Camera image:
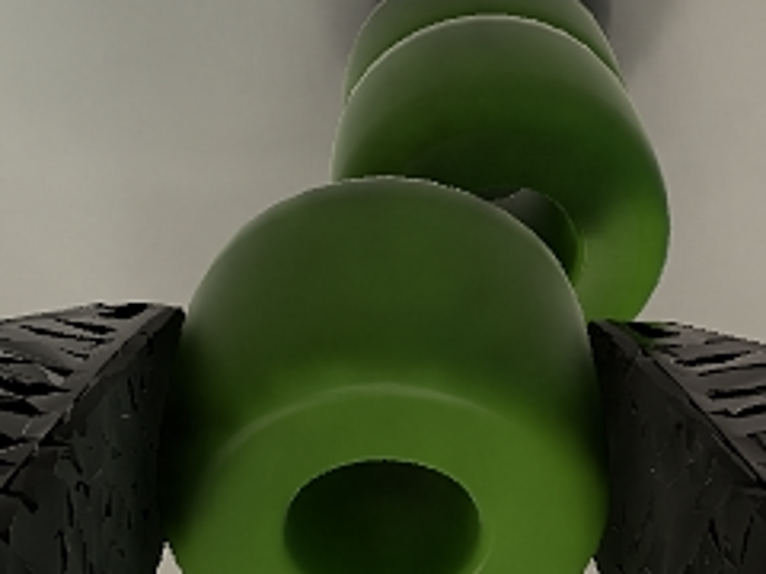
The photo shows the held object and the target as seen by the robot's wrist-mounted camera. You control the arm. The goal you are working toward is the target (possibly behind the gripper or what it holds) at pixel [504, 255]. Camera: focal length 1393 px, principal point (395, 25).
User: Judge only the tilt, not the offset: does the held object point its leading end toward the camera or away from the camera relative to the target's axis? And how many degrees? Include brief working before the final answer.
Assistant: If it were straight, the held object would be seen about 34° from end-on
It's seen about 40° from end-on
Its tail end leans 40 - 34 = 6° away from the camera, so its leading end points toward the camera
Final answer: toward, 6°

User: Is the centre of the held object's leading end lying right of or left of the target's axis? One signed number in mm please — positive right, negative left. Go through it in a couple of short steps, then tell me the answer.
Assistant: Leading end at (384, 320), target at (504, 255)
Gap along the axis ≈ 11.1 mm
Pushed straight on, it lands at (381, 238)
Its miss has a component of 120.8 px left
Scale that way ≈ 12.71 px/mm
Offset = 120.8 / 12.71 = 9.5 mm
Final answer: -9.5

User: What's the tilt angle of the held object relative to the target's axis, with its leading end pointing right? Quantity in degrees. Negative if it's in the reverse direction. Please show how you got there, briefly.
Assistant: Leading end at (384, 320)
10 mm back along its center line: (383, 422)
If it were straight, that would be at (388, 409)
The difference has a component of 6.5 px left
At about 15.49 px/mm, that's 6.5 / 15.49 = 0.4 mm
Its tail end leans asin(0.4 / 10) = 2° that way, so its leading end points right
Final answer: 2

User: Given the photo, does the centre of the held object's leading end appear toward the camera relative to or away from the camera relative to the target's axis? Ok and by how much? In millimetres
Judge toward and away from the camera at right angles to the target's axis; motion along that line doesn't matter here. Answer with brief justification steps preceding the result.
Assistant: Leading end at (384, 320), target at (504, 255)
Gap along the axis ≈ 11.1 mm
Pushed straight on, it lands at (381, 238)
Its miss has a component of 30.7 px toward the camera
Scale that way ≈ 10.96 px/mm
Offset = 30.7 / 10.96 = 2.8 mm
Final answer: toward, 2.8 mm
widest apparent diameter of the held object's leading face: 373 px
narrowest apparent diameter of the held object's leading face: 290 px
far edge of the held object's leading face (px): (405, 456)
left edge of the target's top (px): (340, 274)
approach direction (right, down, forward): [-0.03, -0.38, 0.92]
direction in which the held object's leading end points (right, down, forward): [0.00, -0.48, 0.88]
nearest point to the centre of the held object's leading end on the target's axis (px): (521, 337)
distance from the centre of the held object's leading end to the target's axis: 9.9 mm
